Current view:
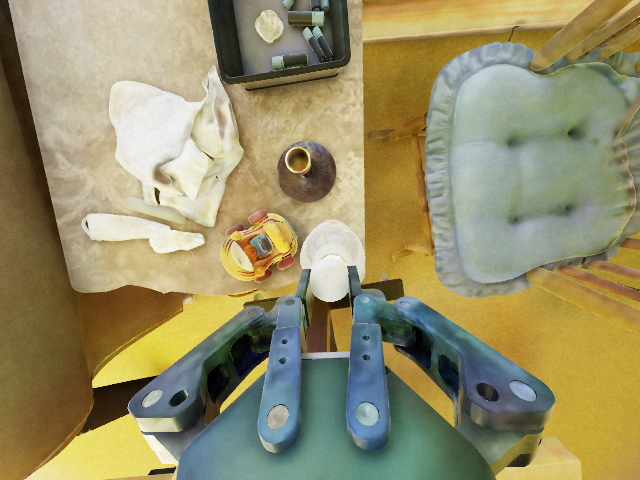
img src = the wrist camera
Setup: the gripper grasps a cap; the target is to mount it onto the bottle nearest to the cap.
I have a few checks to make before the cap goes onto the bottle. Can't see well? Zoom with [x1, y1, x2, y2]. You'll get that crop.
[270, 230, 370, 330]
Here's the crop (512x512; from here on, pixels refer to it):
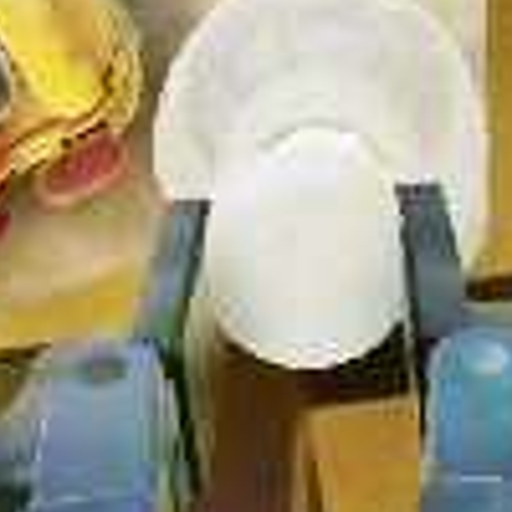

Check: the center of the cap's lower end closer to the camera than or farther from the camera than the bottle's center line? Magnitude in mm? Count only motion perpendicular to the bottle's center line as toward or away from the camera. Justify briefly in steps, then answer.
Leading end at [307, 242], bottle at [319, 208]
Gap along the axis ≈ 16.2 mm
Pushed straight on, it lands at [308, 209]
Its miss has a component of 1.1 px farther from the camera
Scale that way ≈ 6.39 px/mm
Offset = 1.1 / 6.39 = 0.2 mm
Final answer: Farther, 0.2 mm
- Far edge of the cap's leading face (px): [307, 336]
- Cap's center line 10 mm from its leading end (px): [306, 273]
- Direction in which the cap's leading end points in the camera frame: [0.05, -0.23, 0.97]
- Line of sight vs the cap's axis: 23°
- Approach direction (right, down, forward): [0.05, -0.14, 0.99]
